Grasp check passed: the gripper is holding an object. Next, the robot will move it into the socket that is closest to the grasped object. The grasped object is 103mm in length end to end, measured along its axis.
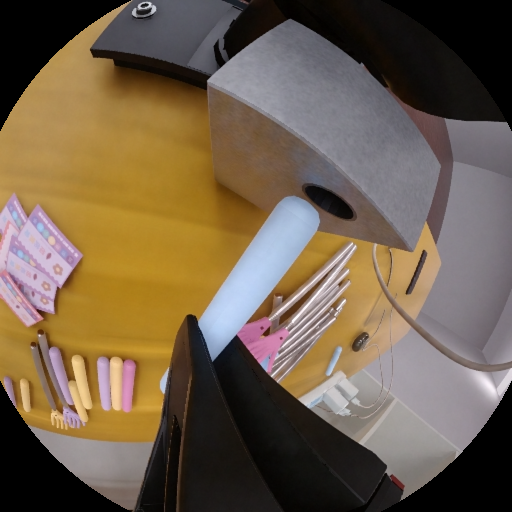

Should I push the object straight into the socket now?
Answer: Not yet. Tilt the object's tail end 4.5° right and 8.7° to the near side, pivoting on its leading end. Shift the object 5.4 mm right and 1.1 mm to the far side. Then push it straight in.
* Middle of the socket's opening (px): [329, 203]
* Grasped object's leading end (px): [307, 202]
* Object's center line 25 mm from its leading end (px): [257, 272]
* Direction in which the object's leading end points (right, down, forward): [0.56, -0.79, -0.24]
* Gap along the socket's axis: 3.6 mm
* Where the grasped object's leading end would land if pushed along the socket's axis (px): [313, 192]
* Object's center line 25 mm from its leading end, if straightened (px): [261, 278]
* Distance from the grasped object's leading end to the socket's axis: 5.5 mm
